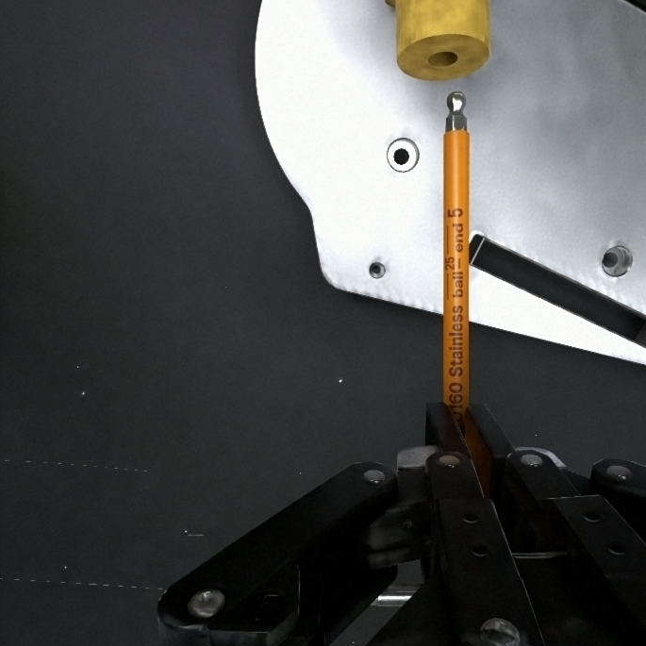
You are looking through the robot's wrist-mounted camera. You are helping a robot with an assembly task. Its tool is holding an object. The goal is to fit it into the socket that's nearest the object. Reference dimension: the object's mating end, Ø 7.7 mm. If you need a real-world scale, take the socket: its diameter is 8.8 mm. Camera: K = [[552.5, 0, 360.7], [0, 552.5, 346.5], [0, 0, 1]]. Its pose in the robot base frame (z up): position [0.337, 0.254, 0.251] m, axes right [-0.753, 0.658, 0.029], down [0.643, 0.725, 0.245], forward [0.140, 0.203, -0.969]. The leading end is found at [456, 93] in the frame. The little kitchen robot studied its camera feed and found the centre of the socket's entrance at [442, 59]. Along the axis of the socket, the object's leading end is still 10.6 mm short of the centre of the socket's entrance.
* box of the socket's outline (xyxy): [428, 51, 457, 66]
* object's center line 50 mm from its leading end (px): [456, 261]
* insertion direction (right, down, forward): [-0.02, -1.00, -0.01]
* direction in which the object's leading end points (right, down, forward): [-0.01, -1.00, -0.08]
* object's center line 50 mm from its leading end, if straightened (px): [459, 260]
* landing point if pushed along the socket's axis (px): [455, 57]

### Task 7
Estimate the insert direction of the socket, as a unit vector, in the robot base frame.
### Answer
[-0.63, -0.74, -0.24]

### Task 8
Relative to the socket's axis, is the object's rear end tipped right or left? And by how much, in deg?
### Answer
left, 1°

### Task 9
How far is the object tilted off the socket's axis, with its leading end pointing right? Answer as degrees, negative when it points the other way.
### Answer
1

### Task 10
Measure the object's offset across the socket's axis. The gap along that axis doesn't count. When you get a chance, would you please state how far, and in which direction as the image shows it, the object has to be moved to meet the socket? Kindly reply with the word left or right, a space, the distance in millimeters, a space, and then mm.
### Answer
left 3.8 mm

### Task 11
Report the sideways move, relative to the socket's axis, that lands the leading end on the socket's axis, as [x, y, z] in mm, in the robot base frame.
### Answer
[2.9, -2.3, -0.8]

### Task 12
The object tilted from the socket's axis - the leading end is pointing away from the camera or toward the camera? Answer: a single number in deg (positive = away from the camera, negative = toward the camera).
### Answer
-4

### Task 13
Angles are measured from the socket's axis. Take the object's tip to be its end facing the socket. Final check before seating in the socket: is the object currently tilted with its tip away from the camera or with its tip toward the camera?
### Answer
It is tilted with its tip 4° toward the camera.
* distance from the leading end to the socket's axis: 3.8 mm
